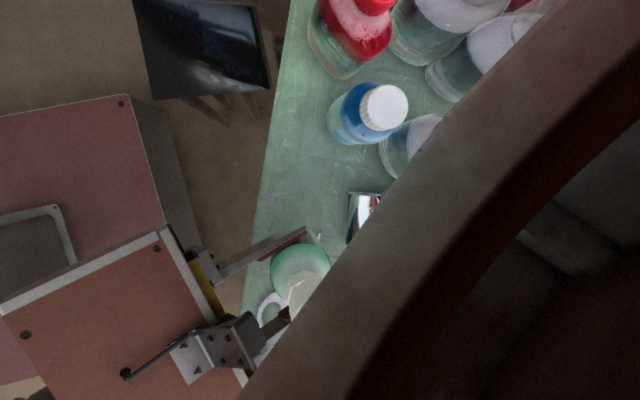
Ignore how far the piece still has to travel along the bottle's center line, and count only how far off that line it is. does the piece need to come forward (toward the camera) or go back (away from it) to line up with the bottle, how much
back, 3.1 mm

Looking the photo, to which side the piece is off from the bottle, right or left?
Right

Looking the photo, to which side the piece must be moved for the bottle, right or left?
Left

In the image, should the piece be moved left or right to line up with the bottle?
Left
